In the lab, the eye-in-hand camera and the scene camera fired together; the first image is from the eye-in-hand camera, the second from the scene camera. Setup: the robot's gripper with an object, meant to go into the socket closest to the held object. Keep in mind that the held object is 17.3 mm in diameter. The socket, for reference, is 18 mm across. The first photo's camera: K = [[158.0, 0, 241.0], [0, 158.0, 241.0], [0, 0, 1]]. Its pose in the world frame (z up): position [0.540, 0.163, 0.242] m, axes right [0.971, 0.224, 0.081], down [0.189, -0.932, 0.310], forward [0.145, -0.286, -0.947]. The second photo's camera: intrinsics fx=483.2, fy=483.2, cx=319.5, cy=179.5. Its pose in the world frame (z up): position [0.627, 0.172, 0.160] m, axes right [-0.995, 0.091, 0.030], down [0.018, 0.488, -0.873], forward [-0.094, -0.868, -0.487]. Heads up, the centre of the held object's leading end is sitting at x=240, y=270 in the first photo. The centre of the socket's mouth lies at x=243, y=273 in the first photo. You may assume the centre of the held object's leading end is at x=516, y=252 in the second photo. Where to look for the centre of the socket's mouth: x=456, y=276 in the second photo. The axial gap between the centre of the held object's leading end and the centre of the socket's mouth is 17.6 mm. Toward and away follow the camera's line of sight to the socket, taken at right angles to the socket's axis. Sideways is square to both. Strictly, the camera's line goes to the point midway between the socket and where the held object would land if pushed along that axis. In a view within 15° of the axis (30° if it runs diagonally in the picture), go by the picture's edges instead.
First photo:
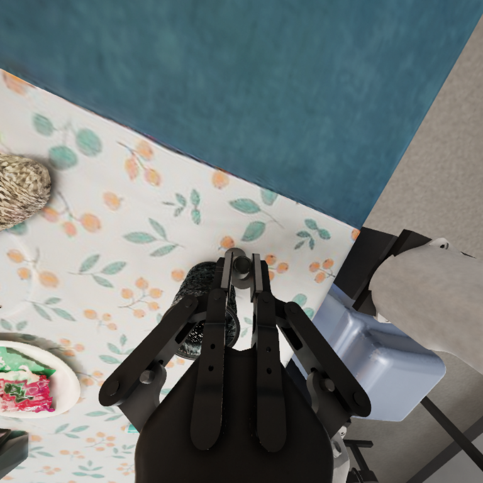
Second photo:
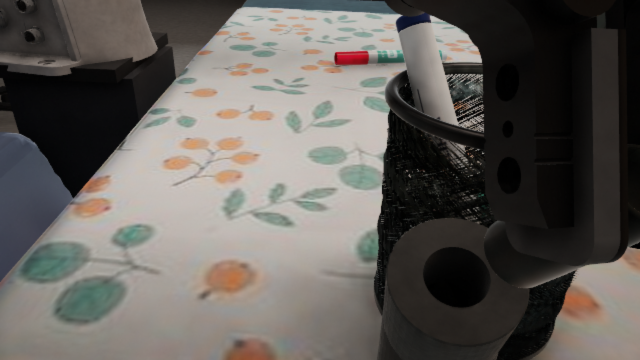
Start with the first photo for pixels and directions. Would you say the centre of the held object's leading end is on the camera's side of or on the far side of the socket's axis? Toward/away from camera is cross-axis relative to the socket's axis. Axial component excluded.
camera's side
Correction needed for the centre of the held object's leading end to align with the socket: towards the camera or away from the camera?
away
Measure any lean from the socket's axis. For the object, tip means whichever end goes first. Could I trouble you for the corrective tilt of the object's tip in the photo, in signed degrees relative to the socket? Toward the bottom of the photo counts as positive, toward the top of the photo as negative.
-8°
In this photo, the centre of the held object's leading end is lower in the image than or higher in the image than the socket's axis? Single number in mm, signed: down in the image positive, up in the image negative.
-1.0
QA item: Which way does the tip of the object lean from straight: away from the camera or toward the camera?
The tip leans 18° away from the camera.
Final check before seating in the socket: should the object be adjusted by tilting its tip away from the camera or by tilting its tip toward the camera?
It should be adjusted by tilting its tip 18° toward the camera.
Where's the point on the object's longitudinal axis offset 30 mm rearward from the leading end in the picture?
x=241, y=266
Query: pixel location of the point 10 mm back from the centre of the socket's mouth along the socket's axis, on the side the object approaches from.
x=246, y=274
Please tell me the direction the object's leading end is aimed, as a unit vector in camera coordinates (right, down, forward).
[-0.06, 0.31, 0.95]
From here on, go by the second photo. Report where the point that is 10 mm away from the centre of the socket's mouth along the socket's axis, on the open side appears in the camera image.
x=462, y=259
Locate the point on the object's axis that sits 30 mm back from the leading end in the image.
x=608, y=204
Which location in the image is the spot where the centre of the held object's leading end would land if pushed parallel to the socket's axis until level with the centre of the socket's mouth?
x=499, y=283
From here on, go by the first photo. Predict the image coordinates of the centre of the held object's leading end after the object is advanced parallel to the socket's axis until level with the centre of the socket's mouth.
x=235, y=269
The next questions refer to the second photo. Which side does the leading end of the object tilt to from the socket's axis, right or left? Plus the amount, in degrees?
left, 20°
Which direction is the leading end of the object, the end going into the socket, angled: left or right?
left
